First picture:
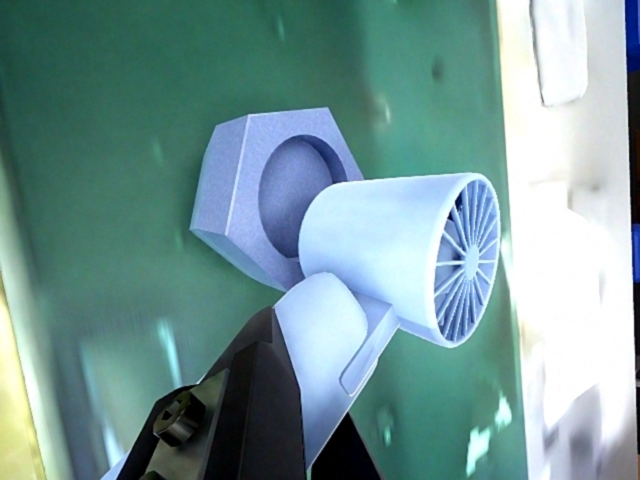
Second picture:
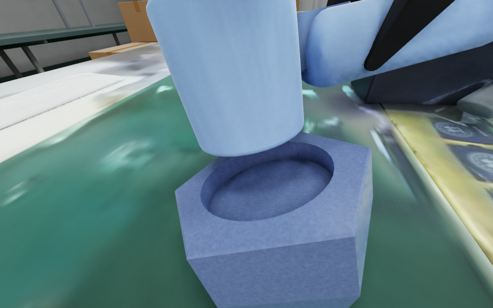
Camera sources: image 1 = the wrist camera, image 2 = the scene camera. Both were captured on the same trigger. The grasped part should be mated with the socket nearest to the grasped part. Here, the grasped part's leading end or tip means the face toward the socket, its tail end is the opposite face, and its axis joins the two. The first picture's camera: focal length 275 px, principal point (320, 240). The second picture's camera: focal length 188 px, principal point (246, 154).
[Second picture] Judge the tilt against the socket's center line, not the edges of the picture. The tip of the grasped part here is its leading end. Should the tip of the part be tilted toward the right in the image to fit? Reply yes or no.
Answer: yes
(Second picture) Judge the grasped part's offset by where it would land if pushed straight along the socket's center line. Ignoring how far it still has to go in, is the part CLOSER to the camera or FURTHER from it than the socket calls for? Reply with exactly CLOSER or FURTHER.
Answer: FURTHER
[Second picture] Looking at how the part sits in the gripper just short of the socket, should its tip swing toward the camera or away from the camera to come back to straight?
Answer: Its tip should swing 3° toward the camera.
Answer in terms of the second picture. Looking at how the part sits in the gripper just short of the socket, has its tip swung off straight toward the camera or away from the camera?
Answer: Its tip has swung 3° away from the camera.
